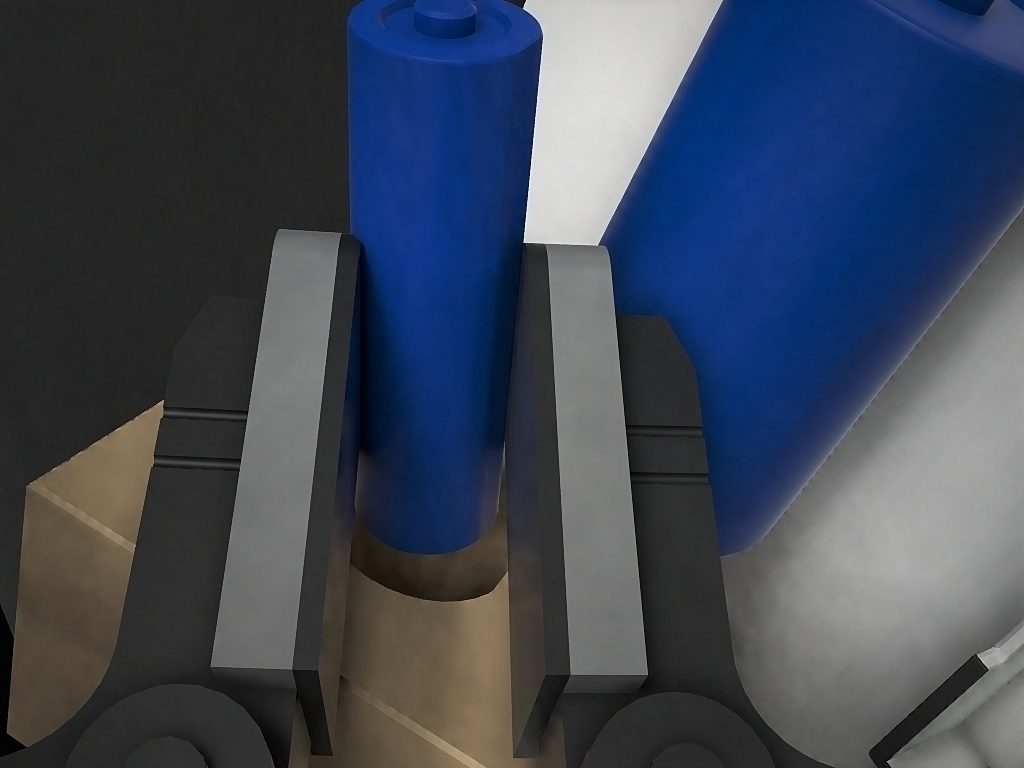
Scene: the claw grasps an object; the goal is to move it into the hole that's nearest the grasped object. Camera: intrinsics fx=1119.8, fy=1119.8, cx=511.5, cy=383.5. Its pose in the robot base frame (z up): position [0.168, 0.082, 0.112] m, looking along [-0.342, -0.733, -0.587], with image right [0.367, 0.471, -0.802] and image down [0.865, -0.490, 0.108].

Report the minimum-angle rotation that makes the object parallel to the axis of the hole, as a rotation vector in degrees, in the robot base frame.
[-12, -5, -4]

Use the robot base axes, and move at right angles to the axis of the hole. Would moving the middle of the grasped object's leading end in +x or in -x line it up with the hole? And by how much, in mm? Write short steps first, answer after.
Move right ≈ 0.4 mm, along [0.62, 0.26, -0.74]
Move away from the camera ≈ 0.1 mm, along [-0.68, -0.28, -0.67]
x: 0.4 × 0.62 + 0.1 × -0.68 = 0.2 mm
Answer: +x, 0.2 mm

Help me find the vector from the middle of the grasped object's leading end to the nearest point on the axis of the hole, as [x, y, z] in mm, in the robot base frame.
[0.2, 0.1, -0.4]

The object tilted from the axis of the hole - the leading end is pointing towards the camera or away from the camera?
Away

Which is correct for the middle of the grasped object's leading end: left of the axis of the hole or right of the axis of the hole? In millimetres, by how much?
Left, 0.4 mm

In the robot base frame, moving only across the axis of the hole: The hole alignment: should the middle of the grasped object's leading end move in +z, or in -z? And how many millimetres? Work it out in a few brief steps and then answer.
Move right ≈ 0.4 mm, along [0.62, 0.26, -0.74]
Move away from the camera ≈ 0.1 mm, along [-0.68, -0.28, -0.67]
z: 0.4 × -0.74 + 0.1 × -0.67 = -0.4 mm
Answer: -z, 0.4 mm

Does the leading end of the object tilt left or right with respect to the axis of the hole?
Right

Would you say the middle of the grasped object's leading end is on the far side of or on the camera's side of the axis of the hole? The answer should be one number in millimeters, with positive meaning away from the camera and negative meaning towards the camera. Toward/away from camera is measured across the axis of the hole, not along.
-0.1
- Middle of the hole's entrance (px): [423, 527]
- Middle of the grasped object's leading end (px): [426, 507]
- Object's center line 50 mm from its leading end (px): [445, 16]
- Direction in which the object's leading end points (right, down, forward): [-0.07, 0.78, 0.62]
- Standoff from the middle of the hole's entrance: 2.8 mm
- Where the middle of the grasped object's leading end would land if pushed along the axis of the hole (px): [419, 527]
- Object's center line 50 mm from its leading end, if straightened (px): [594, 31]
